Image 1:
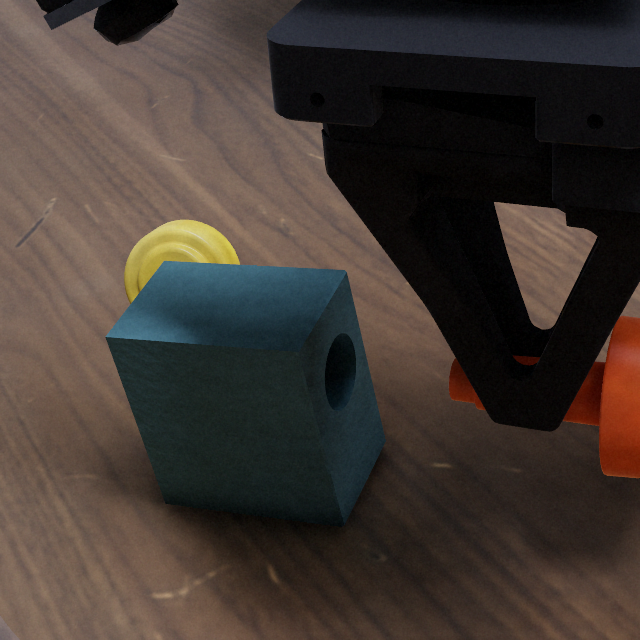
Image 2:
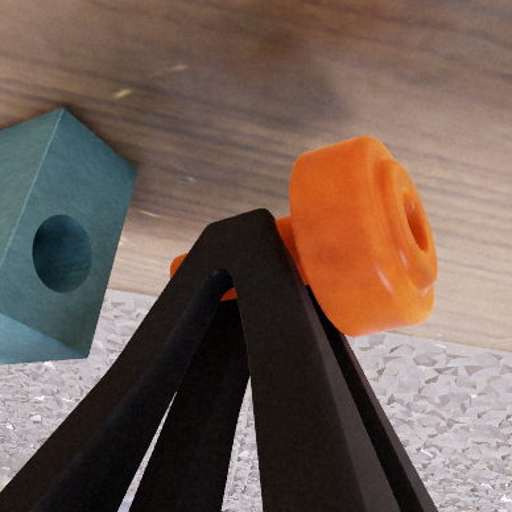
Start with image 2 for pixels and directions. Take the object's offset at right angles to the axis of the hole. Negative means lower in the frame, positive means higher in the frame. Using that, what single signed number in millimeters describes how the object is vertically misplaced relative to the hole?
-10 mm
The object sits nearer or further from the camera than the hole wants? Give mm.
Further, 2 mm.
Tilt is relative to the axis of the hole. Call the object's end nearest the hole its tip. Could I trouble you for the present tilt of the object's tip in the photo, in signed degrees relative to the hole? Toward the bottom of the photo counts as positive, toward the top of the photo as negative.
+4.3°
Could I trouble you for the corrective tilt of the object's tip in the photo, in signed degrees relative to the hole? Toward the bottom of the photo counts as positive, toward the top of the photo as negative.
-4.3°
